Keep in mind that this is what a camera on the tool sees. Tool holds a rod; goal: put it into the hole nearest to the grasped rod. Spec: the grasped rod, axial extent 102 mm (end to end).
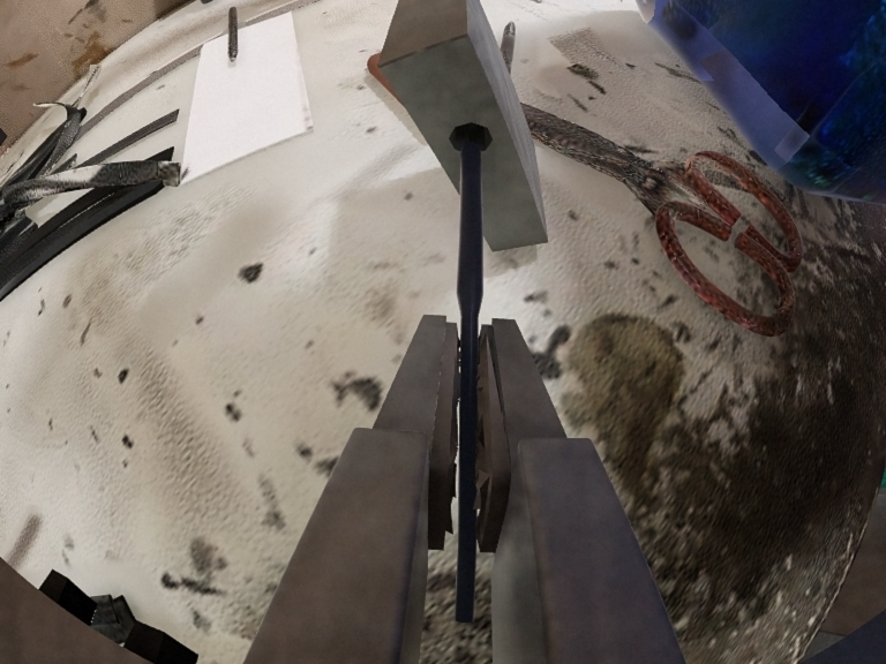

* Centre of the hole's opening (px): [470, 138]
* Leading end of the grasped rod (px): [470, 149]
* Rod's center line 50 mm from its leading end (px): [471, 312]
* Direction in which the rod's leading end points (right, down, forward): [0.04, -0.88, 0.48]
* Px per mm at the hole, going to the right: 3.8
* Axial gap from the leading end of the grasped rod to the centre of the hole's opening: 2.4 mm
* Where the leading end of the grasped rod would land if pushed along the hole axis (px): [470, 143]
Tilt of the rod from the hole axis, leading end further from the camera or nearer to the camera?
Further
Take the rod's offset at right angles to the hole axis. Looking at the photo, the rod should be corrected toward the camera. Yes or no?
Yes
